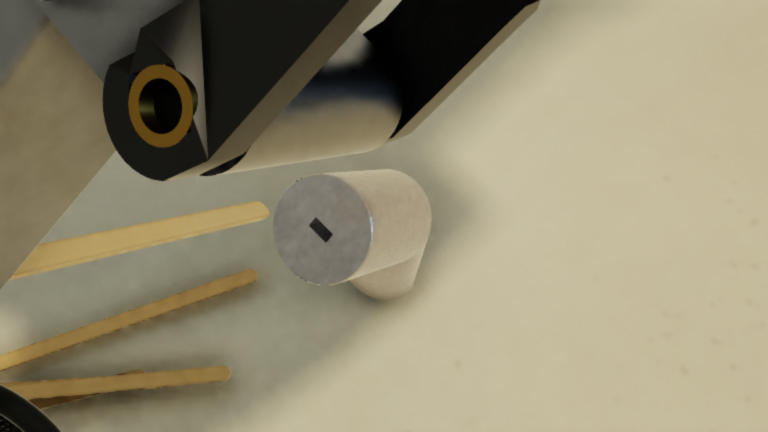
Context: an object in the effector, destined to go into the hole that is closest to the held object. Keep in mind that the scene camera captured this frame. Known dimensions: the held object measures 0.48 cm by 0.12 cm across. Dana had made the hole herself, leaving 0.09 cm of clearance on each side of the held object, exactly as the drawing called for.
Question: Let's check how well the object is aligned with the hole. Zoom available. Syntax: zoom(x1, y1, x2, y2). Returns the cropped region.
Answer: zoom(170, 100, 390, 320)
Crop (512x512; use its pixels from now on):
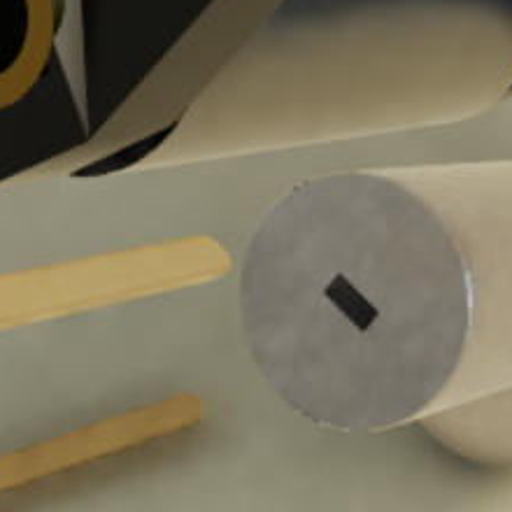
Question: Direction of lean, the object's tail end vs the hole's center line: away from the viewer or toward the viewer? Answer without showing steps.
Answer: away
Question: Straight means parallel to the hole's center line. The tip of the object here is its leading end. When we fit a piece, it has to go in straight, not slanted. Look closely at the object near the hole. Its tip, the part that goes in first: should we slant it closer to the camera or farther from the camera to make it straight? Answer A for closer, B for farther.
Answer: B
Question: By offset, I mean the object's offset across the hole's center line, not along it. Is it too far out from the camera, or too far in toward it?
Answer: Too far out from the camera, 1.4 mm.
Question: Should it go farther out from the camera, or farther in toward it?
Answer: Farther in toward the camera, 1.4 mm.
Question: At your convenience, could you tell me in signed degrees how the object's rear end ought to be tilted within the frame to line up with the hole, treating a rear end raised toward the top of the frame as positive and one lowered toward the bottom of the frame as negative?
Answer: +3°
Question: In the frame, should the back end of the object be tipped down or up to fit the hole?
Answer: up
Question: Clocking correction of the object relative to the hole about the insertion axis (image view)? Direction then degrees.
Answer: CCW 8 deg
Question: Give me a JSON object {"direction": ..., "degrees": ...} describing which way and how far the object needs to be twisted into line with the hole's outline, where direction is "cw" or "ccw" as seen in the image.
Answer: {"direction": "ccw", "degrees": 8}
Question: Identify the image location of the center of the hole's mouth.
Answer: (351, 302)
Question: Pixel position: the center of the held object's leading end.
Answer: (221, 253)
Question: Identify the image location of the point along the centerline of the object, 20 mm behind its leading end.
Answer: (101, 280)
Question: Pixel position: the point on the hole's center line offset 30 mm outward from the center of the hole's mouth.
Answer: (209, 330)
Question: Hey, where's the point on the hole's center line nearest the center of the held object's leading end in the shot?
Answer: (245, 323)
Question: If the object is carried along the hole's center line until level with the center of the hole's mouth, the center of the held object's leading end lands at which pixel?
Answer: (329, 239)
